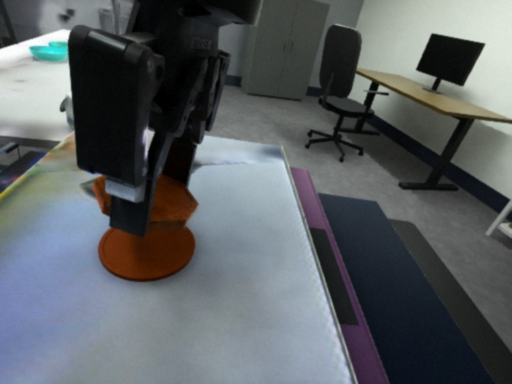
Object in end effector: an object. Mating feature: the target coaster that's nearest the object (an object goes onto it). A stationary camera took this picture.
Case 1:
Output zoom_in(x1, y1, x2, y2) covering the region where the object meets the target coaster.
zoom_in(30, 160, 210, 340)
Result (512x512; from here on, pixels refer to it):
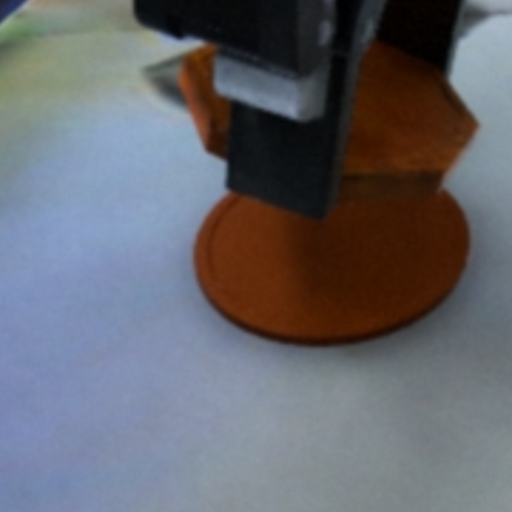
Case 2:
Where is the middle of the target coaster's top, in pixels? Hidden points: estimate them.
(339, 235)
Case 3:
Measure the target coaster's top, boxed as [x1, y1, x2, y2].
[193, 155, 469, 337]
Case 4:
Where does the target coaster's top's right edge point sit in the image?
(472, 228)
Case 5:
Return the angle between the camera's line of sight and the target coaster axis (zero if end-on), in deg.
47°
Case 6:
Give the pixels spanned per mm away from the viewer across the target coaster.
2.7
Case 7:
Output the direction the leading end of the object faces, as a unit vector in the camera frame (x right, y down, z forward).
[-0.39, 0.82, 0.42]
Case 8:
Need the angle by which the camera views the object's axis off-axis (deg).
57°
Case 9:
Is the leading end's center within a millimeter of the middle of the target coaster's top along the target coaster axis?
no
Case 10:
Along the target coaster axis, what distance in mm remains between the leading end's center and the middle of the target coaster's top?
33.2 mm
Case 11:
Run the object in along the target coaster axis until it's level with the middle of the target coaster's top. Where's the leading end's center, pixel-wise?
(333, 220)
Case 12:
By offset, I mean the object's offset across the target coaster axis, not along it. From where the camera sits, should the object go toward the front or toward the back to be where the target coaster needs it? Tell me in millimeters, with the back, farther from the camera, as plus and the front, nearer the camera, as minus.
-5.8 mm
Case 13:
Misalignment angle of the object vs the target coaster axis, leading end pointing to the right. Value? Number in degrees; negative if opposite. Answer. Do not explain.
-13
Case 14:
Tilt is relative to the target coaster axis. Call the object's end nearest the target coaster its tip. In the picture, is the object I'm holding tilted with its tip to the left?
Yes
